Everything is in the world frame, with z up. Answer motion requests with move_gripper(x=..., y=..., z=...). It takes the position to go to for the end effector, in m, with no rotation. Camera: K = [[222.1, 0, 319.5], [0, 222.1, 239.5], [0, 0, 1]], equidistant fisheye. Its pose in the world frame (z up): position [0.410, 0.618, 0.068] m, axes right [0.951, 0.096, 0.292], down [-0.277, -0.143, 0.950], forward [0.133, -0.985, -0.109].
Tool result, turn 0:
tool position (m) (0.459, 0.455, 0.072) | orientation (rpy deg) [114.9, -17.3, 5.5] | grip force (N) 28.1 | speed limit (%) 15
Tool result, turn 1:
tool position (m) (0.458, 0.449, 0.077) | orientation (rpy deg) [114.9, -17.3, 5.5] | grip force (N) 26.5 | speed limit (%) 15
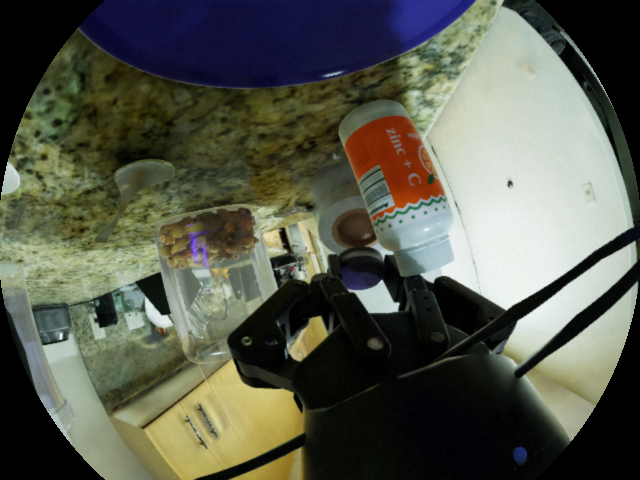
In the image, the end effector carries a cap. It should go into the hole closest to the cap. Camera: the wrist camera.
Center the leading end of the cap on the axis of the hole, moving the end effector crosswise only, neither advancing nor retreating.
move_gripper(x=0.461, y=0.454, z=0.074)

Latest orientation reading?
[114.9, -17.3, 5.5]

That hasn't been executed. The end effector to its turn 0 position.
move_gripper(x=0.459, y=0.455, z=0.072)

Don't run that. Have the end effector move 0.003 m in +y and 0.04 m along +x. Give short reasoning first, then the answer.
Now at (0.458, 0.449, 0.077)
Move by (0.040, 0.003, 0.000)
x: 0.458 + 0.040 = 0.498
y: 0.449 + 0.003 = 0.452
z: 0.077 + 0.000 = 0.077
So: move_gripper(x=0.498, y=0.452, z=0.077)
